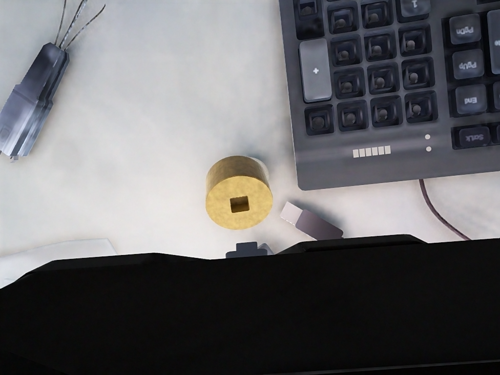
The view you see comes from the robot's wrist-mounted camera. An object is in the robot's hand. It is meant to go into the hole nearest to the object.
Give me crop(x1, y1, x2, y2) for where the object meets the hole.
crop(180, 170, 300, 290)
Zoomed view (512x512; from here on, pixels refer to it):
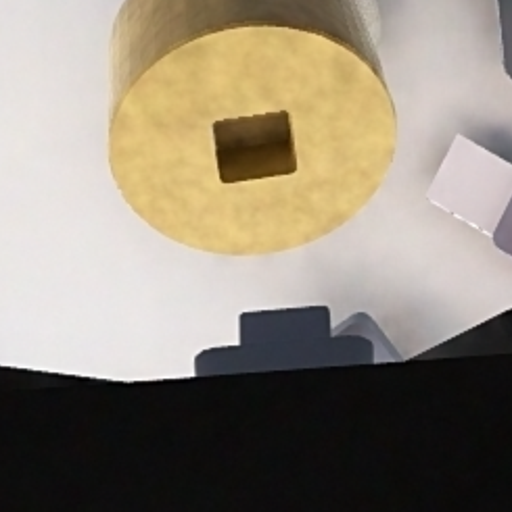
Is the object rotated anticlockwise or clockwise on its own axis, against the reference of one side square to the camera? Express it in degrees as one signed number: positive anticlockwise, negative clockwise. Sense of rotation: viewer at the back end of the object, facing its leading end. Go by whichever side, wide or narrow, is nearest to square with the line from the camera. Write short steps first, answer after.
Across its leading end, its midline runs from (242, 339) to (331, 331)
Square to the camera, that would run from (242, 337) to (332, 332)
So it's rolled about 3° anticlockwise
So: +3
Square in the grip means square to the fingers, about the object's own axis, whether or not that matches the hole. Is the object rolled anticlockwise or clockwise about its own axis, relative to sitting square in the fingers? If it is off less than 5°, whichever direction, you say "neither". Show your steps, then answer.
Across its leading end, its midline runs from (242, 339) to (331, 331)
Square in the fingers, that would run from (242, 338) to (332, 331)
So it's rolled about 1° anticlockwise
So: neither
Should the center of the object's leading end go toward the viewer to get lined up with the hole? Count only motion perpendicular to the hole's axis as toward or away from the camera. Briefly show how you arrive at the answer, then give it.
Leading end at (287, 335), hole at (254, 147)
Gap along the axis ≈ 34.8 mm
Pushed straight in, it lands at (252, 124)
Its miss has a component of 23.3 px toward the viewer
Scale that way ≈ 6.71 px/mm
Offset = 23.3 / 6.71 = 3.5 mm
So: no
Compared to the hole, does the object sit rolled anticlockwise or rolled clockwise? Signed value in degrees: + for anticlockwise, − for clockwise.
0
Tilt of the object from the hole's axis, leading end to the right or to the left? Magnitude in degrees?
right, 5°
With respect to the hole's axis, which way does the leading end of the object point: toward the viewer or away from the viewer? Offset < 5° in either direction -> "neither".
toward
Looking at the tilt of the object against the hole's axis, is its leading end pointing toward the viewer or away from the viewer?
toward
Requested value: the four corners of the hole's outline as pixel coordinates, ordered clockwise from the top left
(209, 121), (290, 109), (298, 172), (220, 184)
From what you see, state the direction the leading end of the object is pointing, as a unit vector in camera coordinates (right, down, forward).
[-0.05, -0.68, 0.73]
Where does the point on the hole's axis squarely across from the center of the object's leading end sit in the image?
(289, 360)
